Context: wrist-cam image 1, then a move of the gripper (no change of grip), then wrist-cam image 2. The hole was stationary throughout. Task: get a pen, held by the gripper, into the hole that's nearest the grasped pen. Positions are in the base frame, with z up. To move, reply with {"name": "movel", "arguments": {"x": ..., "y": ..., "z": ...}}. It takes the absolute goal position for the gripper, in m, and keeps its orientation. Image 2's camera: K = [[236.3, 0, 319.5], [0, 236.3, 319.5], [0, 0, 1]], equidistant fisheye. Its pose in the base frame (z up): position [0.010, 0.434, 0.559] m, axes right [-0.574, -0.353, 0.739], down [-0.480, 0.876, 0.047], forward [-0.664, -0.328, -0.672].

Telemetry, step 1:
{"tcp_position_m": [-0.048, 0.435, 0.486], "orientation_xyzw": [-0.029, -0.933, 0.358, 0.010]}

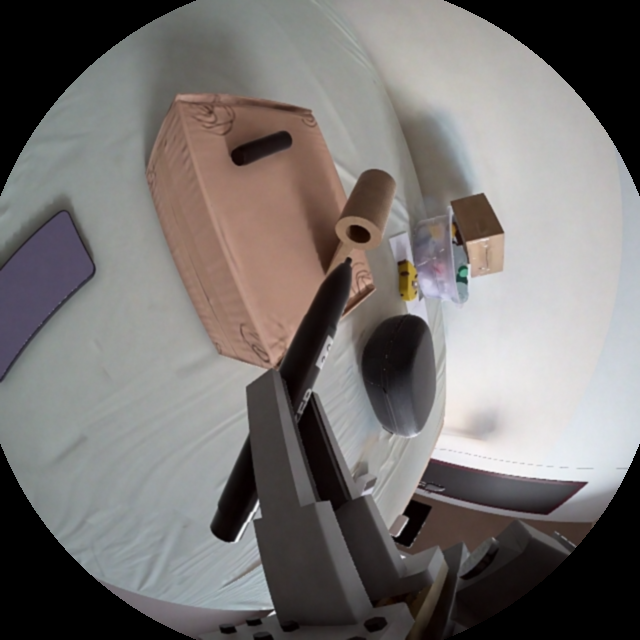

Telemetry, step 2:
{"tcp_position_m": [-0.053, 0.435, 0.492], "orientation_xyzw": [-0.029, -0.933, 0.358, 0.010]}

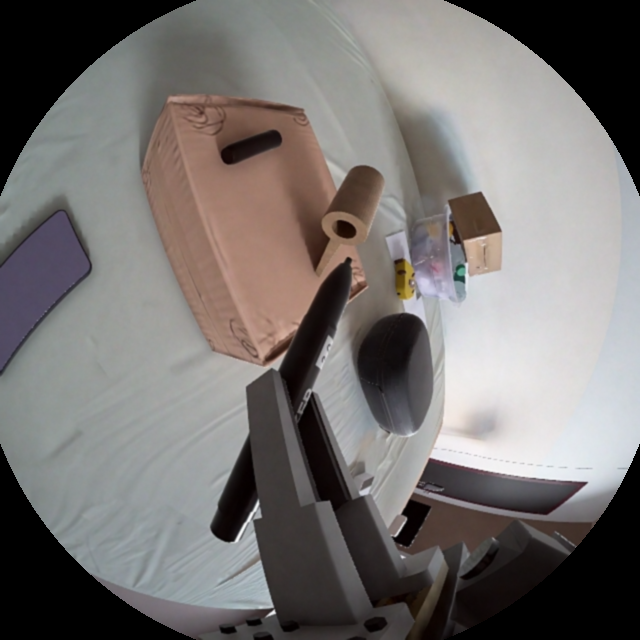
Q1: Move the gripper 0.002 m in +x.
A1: {"name": "movel", "arguments": {"x": -0.051, "y": 0.435, "z": 0.492}}

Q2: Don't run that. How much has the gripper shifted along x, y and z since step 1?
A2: [-0.005, 0.000, 0.006]
